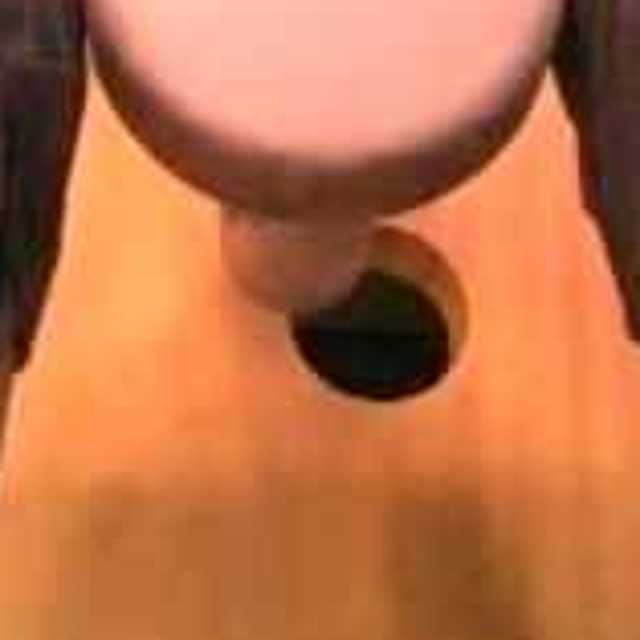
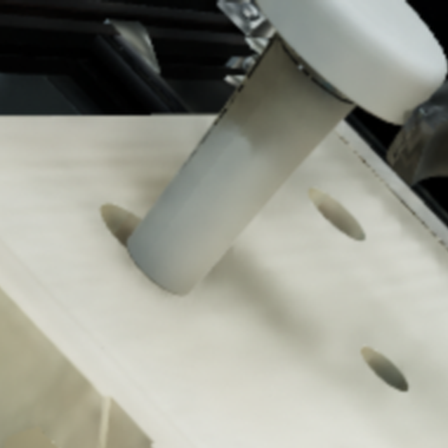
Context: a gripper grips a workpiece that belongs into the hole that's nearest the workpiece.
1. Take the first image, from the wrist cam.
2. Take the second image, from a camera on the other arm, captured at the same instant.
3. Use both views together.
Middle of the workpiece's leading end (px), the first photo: (293,242)
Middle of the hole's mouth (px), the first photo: (378,311)
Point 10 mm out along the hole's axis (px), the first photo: (388,272)
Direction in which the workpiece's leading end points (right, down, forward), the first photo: [-0.01, 0.55, 0.83]
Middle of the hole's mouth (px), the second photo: (138,237)
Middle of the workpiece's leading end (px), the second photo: (157,267)
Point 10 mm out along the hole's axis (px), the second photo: (173,192)
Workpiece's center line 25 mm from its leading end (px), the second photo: (248,152)
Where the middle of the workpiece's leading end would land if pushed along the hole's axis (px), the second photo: (154,271)
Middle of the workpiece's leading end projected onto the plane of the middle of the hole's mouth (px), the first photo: (293,246)

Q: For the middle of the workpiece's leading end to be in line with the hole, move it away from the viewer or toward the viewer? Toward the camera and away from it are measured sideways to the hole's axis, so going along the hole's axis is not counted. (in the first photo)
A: Toward

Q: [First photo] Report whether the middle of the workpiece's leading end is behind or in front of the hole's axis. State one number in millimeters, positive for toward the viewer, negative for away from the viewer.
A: -4.3

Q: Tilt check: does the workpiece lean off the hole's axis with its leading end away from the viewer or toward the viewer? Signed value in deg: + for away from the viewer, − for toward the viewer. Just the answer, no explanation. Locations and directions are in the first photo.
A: -1

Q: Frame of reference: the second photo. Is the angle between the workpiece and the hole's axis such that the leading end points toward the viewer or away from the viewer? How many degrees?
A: Away, 1 degree

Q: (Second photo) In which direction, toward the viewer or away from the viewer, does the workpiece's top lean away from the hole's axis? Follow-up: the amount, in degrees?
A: Toward, 1 degree
